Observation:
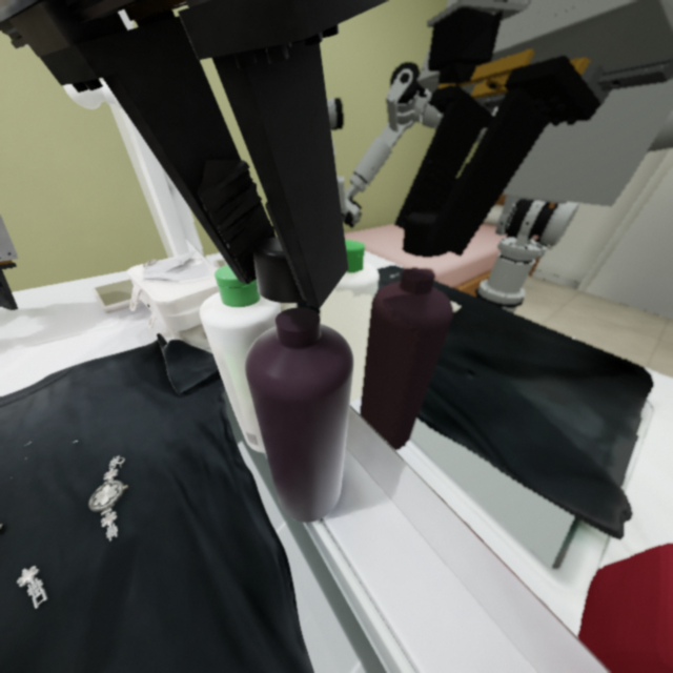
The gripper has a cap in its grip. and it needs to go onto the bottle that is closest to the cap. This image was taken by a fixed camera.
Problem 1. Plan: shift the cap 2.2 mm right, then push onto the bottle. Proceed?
No. Swing the cap's rear end 2 degrees left and 3 degrees toward the camera, pivoting on its leading end. Then make that move, and slide it straight on.
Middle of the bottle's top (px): [297, 318]
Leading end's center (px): [291, 289]
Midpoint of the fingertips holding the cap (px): [291, 274]
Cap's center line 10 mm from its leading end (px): [290, 271]
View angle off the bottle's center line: 57 degrees
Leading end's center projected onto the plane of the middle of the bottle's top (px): [294, 319]
